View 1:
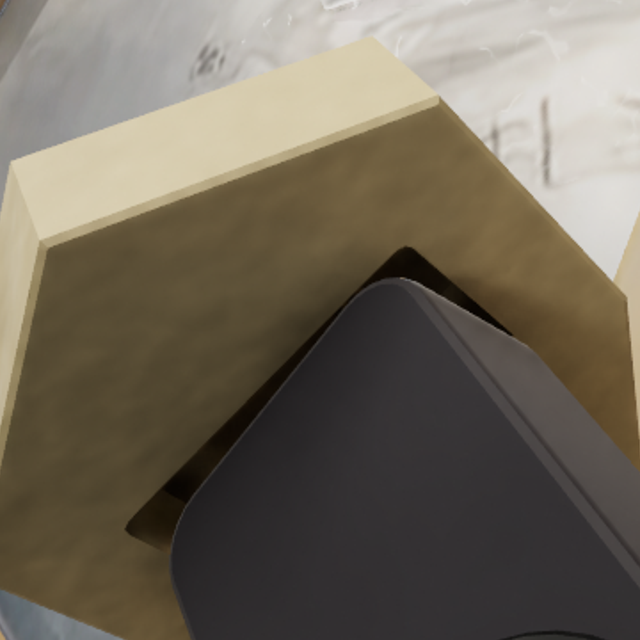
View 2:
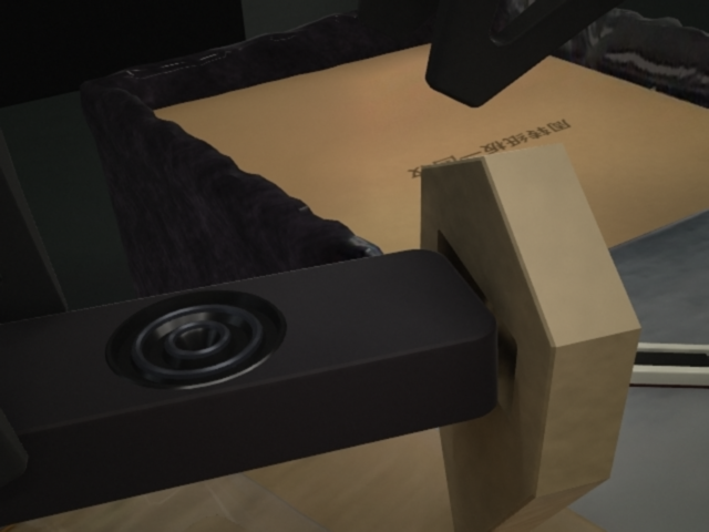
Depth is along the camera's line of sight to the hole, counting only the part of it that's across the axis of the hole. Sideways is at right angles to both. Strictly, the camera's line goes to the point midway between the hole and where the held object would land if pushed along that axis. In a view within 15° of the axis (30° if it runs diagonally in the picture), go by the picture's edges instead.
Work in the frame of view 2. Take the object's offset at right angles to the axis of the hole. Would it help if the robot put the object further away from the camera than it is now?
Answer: Yes
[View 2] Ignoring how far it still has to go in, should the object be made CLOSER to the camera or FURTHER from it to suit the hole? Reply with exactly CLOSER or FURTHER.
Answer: FURTHER
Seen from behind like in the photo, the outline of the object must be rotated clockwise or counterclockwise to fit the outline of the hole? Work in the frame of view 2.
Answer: clockwise
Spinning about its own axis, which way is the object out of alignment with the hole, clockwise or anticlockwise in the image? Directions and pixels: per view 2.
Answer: It's out anticlockwise.
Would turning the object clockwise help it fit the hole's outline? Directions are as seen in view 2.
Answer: Yes.
